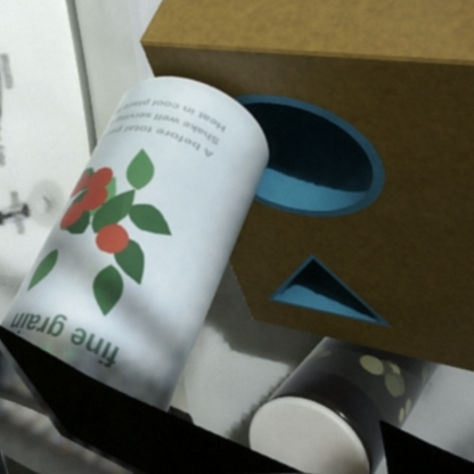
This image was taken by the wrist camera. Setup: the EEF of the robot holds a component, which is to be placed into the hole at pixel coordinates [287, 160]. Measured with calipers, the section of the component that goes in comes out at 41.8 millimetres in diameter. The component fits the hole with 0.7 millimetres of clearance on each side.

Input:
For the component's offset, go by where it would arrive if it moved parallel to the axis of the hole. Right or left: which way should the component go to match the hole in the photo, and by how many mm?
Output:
Right, 24.9 mm
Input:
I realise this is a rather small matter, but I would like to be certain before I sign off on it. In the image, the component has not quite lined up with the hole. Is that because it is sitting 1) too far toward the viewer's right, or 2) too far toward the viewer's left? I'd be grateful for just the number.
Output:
2
